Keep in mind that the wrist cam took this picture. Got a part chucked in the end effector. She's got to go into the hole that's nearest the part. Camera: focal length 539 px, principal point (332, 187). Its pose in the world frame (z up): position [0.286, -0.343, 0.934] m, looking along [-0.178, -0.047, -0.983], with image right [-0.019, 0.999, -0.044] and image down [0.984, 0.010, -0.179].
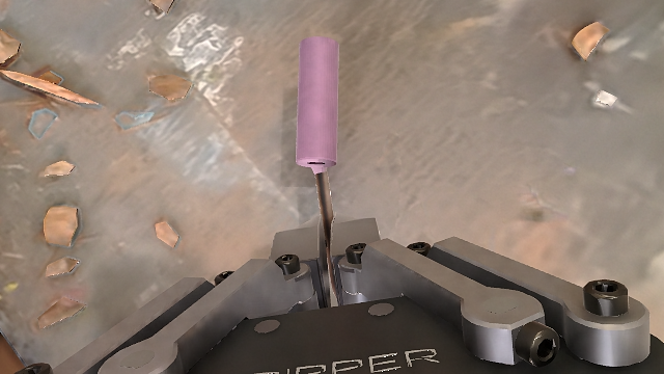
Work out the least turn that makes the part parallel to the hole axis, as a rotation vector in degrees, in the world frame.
[0, 1, -10]
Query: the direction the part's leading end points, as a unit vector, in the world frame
[-0.98, -0.18, -0.02]
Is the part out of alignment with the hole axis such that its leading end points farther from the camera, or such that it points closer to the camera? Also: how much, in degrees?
Farther, 2°
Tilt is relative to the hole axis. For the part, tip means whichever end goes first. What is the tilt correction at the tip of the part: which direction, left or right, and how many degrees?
Right, 10°
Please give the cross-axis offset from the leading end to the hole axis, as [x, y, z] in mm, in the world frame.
[0.0, -1.7, 0.1]
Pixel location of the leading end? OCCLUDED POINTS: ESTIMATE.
(321, 172)
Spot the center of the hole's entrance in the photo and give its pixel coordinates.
(316, 163)
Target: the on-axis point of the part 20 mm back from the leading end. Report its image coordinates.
(329, 228)
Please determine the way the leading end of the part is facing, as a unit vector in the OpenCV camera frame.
[-0.16, -0.97, 0.20]
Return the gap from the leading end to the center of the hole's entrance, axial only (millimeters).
3.3 mm
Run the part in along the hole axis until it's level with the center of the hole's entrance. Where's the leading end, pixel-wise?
(321, 163)
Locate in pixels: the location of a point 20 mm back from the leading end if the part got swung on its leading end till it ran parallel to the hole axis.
(319, 229)
